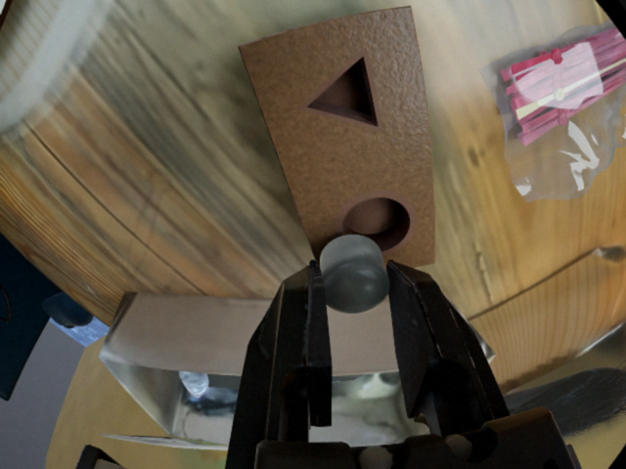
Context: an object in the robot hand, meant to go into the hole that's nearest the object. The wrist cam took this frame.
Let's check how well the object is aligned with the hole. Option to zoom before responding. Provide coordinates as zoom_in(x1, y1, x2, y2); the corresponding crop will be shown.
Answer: zoom_in(260, 180, 450, 370)
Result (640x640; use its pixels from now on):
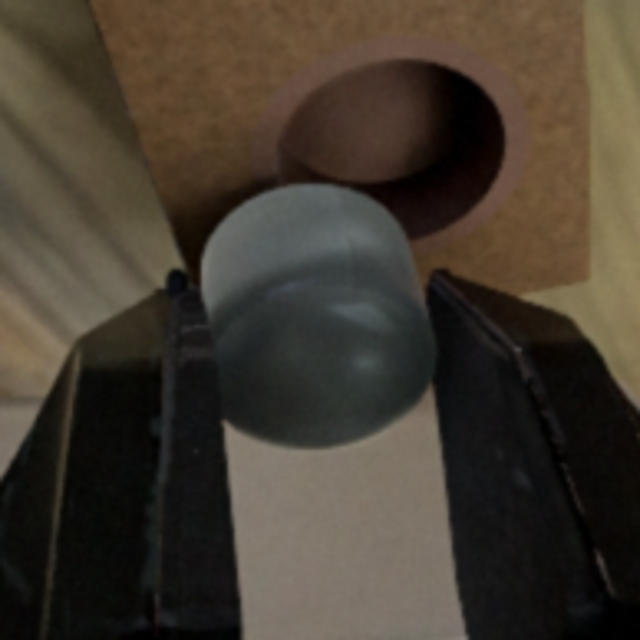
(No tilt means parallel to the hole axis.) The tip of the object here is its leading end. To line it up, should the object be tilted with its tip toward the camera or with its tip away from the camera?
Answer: Tilt it 6.9° with its tip toward the camera.
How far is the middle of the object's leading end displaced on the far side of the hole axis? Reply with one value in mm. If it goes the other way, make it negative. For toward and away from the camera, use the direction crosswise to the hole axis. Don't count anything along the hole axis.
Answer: 10
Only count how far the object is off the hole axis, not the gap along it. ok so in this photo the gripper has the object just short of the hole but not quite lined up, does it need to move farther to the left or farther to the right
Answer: farther to the right
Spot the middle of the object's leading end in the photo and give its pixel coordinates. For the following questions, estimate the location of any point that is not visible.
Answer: (306, 269)
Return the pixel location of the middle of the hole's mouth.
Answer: (391, 158)
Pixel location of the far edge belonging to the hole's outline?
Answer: (402, 242)
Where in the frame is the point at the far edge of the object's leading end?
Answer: (322, 346)
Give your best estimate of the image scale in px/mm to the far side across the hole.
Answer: 7.8
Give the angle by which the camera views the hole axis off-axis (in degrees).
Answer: 38.9
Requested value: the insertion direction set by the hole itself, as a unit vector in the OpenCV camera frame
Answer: [0.01, -0.63, 0.78]
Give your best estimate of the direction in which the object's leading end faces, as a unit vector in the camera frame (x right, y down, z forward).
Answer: [0.02, -0.53, 0.85]
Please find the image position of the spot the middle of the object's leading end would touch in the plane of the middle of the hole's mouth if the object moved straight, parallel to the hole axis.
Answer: (303, 245)
